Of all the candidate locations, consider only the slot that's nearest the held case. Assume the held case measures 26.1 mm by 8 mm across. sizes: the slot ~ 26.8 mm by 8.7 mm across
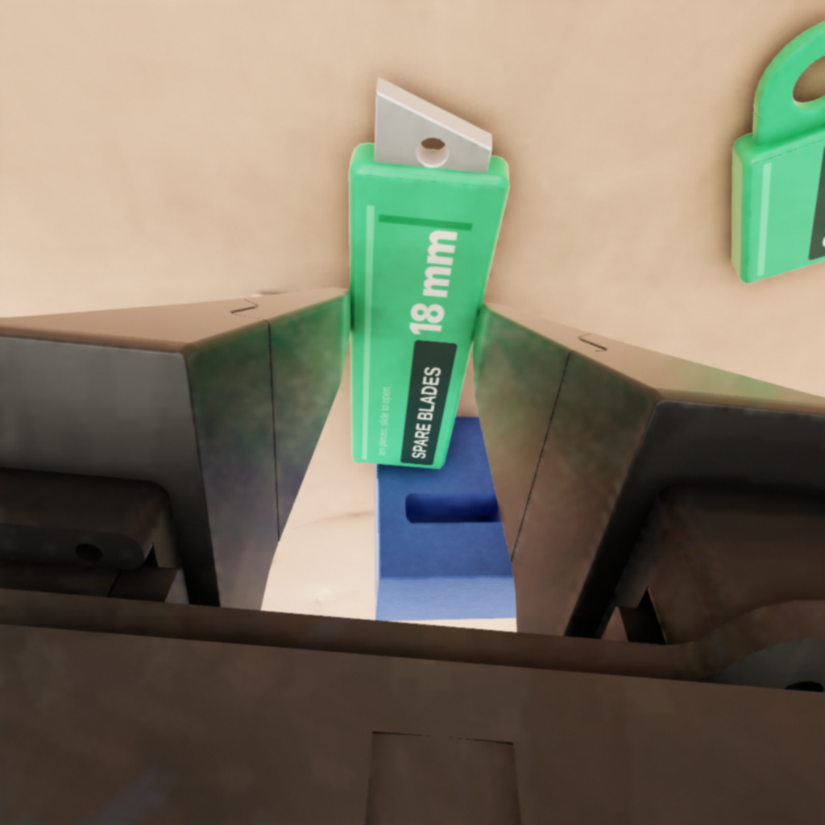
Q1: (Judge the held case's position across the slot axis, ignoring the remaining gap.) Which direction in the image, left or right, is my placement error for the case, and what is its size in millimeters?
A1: Left, 18 mm
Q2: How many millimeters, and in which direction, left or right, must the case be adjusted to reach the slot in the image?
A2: 18 mm, right
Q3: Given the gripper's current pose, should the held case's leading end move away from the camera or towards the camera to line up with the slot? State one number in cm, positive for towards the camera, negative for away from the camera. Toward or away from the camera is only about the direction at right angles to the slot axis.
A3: 1.2
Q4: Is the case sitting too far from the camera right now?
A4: Yes
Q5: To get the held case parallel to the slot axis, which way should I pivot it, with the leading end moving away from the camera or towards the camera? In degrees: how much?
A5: 0°
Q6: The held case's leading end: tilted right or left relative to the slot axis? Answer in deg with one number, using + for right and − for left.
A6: 0
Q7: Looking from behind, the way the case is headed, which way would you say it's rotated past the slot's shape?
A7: Clockwise.
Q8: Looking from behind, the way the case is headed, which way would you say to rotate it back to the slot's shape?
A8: Counterclockwise.
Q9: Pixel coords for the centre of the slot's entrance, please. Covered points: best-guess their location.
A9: [454, 507]
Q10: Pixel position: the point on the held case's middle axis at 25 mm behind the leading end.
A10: [404, 404]
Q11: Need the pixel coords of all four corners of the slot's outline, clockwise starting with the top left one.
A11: [404, 493], [501, 493], [505, 522], [406, 522]
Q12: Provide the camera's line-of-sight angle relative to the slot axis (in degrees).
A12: 28
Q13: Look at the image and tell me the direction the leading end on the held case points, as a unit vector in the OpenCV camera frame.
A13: [-0.08, 0.57, 0.82]
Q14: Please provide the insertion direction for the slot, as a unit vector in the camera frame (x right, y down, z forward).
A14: [-0.08, 0.58, 0.81]
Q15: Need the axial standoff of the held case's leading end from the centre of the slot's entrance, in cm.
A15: 0.1
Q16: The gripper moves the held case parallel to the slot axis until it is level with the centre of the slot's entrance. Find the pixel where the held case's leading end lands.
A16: [398, 458]
